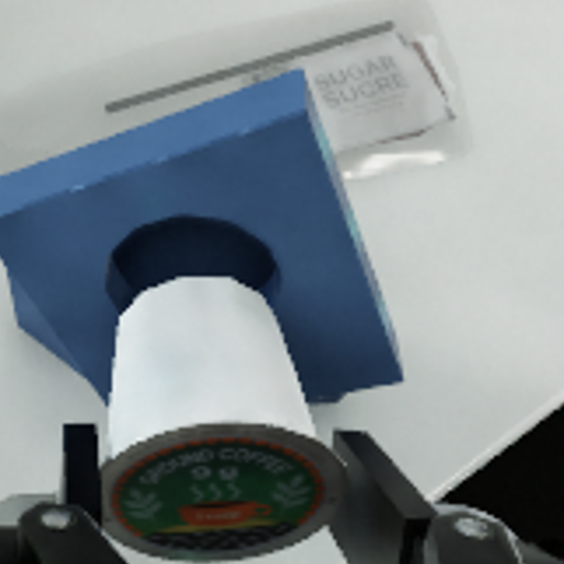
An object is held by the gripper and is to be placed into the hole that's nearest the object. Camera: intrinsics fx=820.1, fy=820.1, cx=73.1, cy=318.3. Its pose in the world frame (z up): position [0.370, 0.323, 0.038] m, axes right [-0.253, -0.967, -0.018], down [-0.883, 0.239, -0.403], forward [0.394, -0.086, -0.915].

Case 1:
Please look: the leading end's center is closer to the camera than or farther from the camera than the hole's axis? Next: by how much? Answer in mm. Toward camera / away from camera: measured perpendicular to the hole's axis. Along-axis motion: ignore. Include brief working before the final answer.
Leading end at [194, 331], hole at [191, 284]
Gap along the axis ≈ 3.0 mm
Pushed straight in, it lands at [195, 322]
Its miss has a component of 37.0 px farther from the camera
Scale that way ≈ 3.09 px/mm
Offset = 37.0 / 3.09 = 12.0 mm
Answer: 12.0 mm farther
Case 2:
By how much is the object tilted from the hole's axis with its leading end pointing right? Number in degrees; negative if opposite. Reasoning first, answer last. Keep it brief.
Leading end at [194, 331]
30 mm back along its center line: [208, 435]
If it were straight, that would be at [187, 434]
The difference has a component of 20.4 px right
At about 4.85 px/mm, that's 20.4 / 4.85 = 4.2 mm
Its tail end leans asin(4.2 / 30) = 8° that way, so its leading end points left
Answer: -8
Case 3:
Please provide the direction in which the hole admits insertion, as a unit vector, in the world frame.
[0.86, -0.37, -0.34]
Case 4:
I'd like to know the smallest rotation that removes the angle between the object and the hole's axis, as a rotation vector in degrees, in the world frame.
[-3, 1, -8]
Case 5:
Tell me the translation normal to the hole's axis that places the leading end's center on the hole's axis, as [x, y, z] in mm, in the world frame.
[4.8, 0.8, 11.1]
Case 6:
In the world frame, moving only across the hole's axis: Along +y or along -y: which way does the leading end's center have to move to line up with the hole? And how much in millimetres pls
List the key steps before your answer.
Move right ≈ -1.6 mm, along [-0.37, -0.93, 0.08]
Move farther from the camera ≈ -12.0 mm, along [-0.35, 0.05, -0.93]
y: -1.6 × -0.93 + -12.0 × 0.05 = 0.9 mm
Answer: 0.9 mm +y
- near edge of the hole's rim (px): [196, 215]
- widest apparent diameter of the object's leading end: 161 px
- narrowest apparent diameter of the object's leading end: 108 px
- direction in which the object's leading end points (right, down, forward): [0.01, -0.72, 0.70]
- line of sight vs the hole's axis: 43 degrees
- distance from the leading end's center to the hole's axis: 12.1 mm
